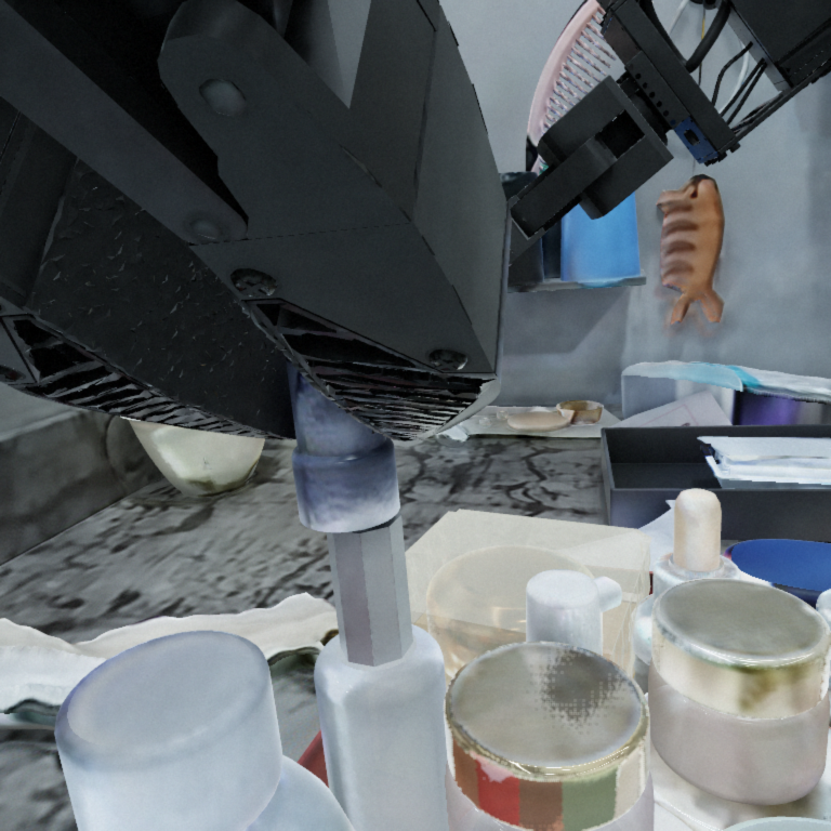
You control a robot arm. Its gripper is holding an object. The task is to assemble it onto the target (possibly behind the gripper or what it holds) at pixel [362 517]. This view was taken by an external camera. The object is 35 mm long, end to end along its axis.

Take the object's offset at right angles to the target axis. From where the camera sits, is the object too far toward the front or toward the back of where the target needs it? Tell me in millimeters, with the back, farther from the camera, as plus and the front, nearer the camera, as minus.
-2.0 mm
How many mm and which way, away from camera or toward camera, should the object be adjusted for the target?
2.0 mm away from the camera.
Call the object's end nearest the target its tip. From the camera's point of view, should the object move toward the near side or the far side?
Toward the far side.
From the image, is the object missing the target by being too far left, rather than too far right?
Yes
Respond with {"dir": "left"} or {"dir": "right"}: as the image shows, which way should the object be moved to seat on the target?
{"dir": "right"}
